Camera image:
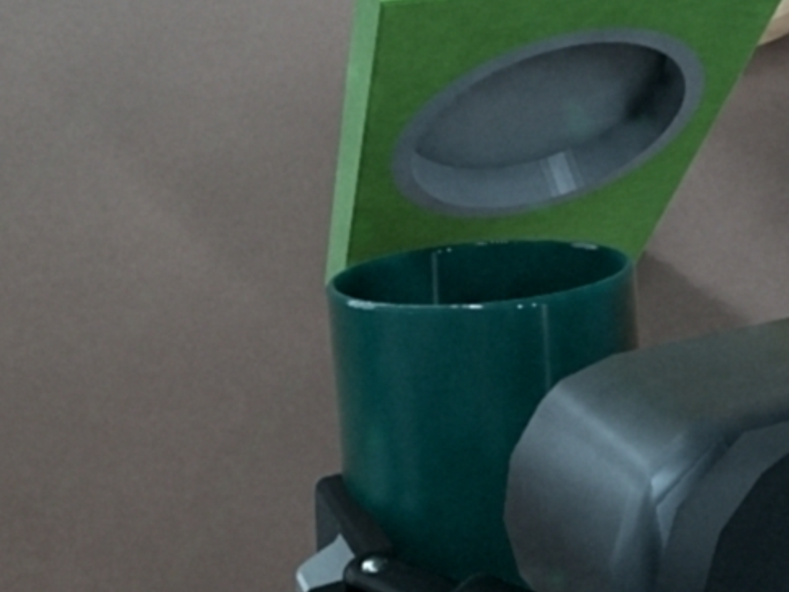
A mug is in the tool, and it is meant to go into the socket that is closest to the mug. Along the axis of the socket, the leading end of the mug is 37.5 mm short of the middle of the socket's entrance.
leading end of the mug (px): [479, 268]
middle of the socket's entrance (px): [550, 131]
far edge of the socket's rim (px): [566, 192]
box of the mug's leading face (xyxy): [325, 238, 634, 307]
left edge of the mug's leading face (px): [326, 280]
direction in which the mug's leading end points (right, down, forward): [-0.08, -1.00, 0.03]
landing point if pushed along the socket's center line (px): [439, 136]
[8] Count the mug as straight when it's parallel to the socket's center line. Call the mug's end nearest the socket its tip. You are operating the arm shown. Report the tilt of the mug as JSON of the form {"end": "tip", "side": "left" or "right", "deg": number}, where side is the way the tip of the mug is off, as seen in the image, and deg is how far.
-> {"end": "tip", "side": "right", "deg": 15}
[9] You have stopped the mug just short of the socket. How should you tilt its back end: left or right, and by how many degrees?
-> Right, 15°
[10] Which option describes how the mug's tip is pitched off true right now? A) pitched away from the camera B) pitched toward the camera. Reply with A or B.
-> B
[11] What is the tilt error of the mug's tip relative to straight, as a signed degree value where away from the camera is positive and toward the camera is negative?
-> -35°
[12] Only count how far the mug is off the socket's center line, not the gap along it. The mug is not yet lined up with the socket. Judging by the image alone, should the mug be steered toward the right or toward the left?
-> Toward the right
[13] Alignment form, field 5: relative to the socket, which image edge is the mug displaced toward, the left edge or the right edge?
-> Left edge
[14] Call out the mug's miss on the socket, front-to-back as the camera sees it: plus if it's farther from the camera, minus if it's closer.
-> -16.9 mm
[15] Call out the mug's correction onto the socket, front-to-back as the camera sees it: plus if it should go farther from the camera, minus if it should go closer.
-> +16.9 mm
